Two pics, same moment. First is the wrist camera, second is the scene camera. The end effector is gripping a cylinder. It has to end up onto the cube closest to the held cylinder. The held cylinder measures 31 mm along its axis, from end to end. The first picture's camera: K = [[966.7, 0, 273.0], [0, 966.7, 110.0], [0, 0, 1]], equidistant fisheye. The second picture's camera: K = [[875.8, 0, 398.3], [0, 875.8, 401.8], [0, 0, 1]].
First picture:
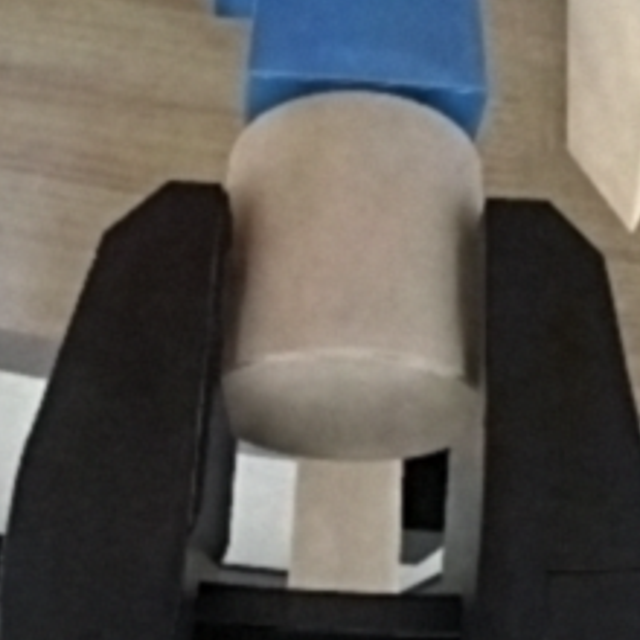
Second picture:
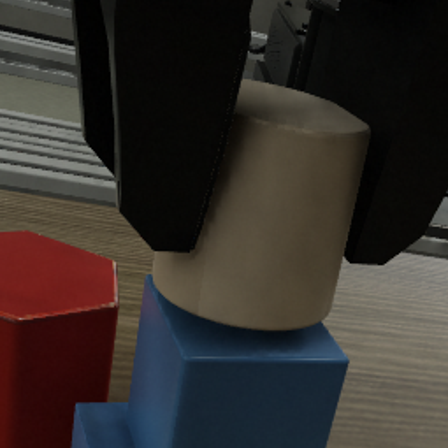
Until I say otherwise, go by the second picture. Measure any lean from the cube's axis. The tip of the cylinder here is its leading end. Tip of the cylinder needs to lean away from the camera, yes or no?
Yes

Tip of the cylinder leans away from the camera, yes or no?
No

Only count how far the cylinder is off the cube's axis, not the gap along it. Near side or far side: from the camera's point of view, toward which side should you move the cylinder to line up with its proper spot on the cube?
Near side

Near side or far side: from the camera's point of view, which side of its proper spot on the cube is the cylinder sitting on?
Far side

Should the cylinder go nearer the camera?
Yes

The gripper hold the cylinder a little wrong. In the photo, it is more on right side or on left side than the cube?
Left side

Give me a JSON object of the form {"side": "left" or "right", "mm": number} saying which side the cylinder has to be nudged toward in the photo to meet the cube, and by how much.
{"side": "right", "mm": 1.0}

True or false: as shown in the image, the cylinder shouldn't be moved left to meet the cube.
True
